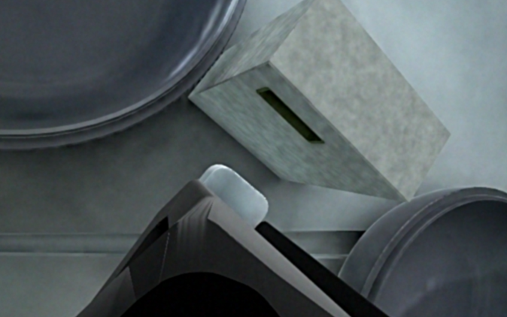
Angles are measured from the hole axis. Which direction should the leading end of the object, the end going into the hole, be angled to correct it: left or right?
left
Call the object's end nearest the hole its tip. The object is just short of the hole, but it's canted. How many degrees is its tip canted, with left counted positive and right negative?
-2°
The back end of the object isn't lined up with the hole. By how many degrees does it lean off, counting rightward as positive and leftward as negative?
-2°
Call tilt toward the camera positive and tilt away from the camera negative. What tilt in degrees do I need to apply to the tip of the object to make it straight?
-4°
